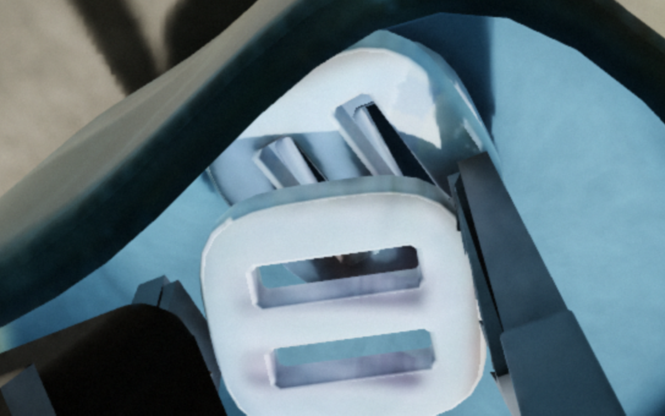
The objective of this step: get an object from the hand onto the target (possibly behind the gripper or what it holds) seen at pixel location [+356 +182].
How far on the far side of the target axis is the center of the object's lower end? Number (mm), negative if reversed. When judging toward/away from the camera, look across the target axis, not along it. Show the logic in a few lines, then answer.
Leading end at (346, 298), target at (356, 182)
Gap along the axis ≈ 5.8 mm
Pushed straight on, it lands at (349, 272)
Its miss has a component of 90.1 px away from the camera
Scale that way ≈ 5.25 px/mm
Offset = 90.1 / 5.25 = 17.2 mm
=> 17.2
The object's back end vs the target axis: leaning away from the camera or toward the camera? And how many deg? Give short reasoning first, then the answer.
Leading end at (346, 298)
10 mm back along its center line: (342, 333)
If it were straight, that would be at (341, 347)
The difference has a component of 12.4 px toward the camera
At about 5.21 px/mm, that's 12.4 / 5.21 = 2.4 mm
Its back end leans asin(2.4 / 10) = 14° that way, so its leading end points away from the camera
=> Toward, 14 deg
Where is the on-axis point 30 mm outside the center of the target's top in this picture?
(340, 331)
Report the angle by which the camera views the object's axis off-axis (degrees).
29 deg
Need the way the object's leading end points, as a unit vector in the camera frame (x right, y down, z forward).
[0.01, -0.29, 0.96]
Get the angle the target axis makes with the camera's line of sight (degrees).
35 deg
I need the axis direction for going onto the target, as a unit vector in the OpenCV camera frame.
[0.04, -0.51, 0.86]
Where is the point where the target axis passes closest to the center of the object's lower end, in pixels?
(353, 206)
